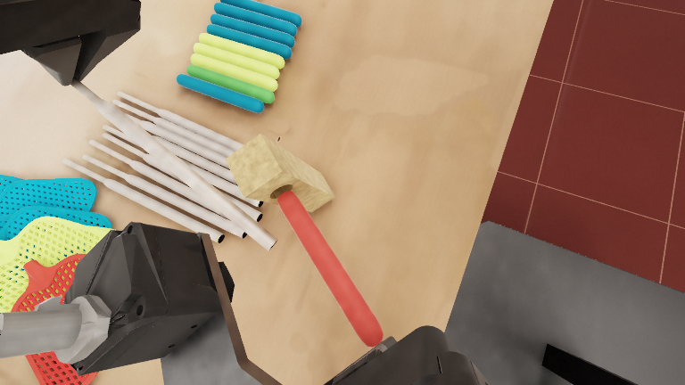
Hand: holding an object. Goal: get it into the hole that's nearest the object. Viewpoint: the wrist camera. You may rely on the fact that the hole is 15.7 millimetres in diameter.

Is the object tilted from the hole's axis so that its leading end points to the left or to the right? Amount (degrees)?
3 degrees left
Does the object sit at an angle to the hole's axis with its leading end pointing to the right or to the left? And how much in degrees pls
3 degrees left
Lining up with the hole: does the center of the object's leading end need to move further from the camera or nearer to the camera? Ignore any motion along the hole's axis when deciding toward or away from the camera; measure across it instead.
Nearer
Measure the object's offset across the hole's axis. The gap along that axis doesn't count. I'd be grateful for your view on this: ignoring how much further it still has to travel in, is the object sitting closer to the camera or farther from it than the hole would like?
farther
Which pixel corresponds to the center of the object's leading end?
[284, 195]
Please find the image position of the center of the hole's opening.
[281, 191]
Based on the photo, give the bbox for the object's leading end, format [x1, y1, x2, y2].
[276, 189, 292, 201]
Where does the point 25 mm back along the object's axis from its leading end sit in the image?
[304, 227]
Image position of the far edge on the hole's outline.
[283, 195]
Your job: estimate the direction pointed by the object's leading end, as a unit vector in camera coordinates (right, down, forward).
[-0.55, -0.79, 0.26]
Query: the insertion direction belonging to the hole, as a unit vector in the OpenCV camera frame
[-0.51, -0.82, 0.26]
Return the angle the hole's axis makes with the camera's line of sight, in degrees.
69
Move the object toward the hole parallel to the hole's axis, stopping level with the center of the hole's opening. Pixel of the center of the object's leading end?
[283, 194]
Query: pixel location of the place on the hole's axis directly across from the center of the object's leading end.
[282, 193]
